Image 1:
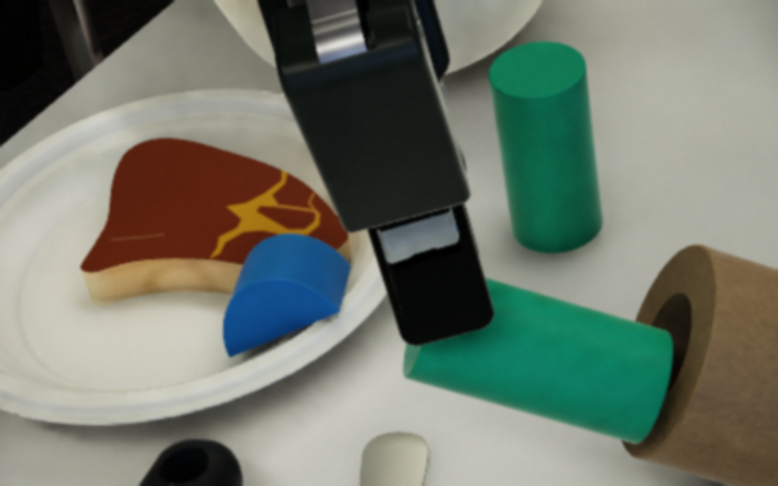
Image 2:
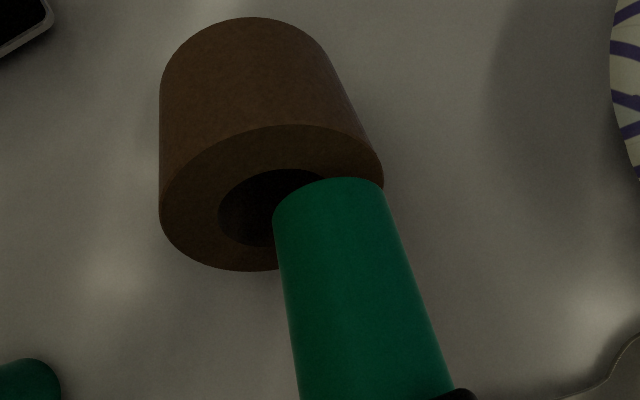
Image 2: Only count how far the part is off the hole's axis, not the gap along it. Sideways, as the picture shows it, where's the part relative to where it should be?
Too far right

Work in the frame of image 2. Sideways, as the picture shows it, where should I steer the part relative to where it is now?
Further left

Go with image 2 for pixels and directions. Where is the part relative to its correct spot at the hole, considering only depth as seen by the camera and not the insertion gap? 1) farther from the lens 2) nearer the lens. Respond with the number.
1

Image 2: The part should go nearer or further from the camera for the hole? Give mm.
Nearer, 2.0 mm.

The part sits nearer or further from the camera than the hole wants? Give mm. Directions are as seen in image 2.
Further, 2.0 mm.

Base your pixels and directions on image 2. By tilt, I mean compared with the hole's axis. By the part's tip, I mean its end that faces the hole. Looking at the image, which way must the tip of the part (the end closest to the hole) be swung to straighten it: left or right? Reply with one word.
left

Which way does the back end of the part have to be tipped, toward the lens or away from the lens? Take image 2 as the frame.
Toward the lens

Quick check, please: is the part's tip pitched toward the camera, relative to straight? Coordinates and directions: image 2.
Yes
